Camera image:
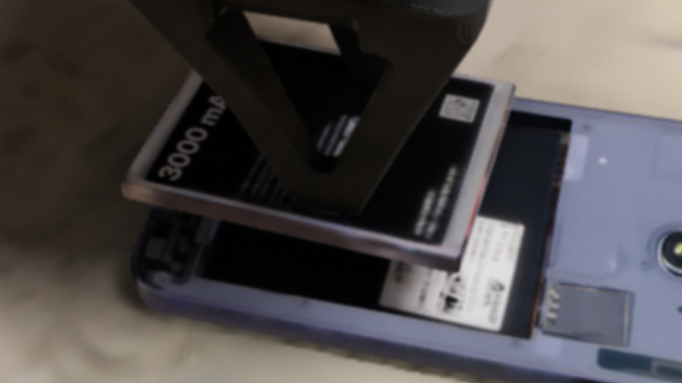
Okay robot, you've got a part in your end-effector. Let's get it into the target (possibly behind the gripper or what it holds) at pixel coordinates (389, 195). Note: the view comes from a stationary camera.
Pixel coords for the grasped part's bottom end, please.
(325, 146)

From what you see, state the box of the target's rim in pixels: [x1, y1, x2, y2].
[193, 74, 574, 341]

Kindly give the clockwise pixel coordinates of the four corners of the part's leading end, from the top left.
(217, 41), (514, 99), (458, 275), (122, 197)

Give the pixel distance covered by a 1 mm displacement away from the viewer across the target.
3.3

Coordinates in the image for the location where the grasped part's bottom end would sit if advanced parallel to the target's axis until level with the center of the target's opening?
(328, 177)

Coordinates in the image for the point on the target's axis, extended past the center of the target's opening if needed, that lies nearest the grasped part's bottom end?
(388, 165)

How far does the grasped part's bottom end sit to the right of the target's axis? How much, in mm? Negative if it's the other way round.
-14.6

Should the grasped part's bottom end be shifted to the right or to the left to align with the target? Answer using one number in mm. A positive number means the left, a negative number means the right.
-14.6

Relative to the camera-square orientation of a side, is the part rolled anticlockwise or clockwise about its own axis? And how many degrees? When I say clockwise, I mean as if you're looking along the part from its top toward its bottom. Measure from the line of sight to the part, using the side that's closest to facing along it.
Clockwise, 17 deg

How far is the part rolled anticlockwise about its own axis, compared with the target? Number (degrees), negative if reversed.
-2

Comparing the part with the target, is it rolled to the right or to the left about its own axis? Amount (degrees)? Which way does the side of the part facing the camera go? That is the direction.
Left, 2 deg

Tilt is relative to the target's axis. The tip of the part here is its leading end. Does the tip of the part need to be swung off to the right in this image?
Yes.

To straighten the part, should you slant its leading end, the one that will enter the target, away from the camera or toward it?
away

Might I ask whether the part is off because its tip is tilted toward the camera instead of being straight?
Yes

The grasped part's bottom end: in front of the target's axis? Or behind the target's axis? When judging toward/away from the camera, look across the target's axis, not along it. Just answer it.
Behind

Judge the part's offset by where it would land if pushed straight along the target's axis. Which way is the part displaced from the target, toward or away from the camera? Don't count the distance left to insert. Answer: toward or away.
away

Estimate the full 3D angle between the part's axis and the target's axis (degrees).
9 deg
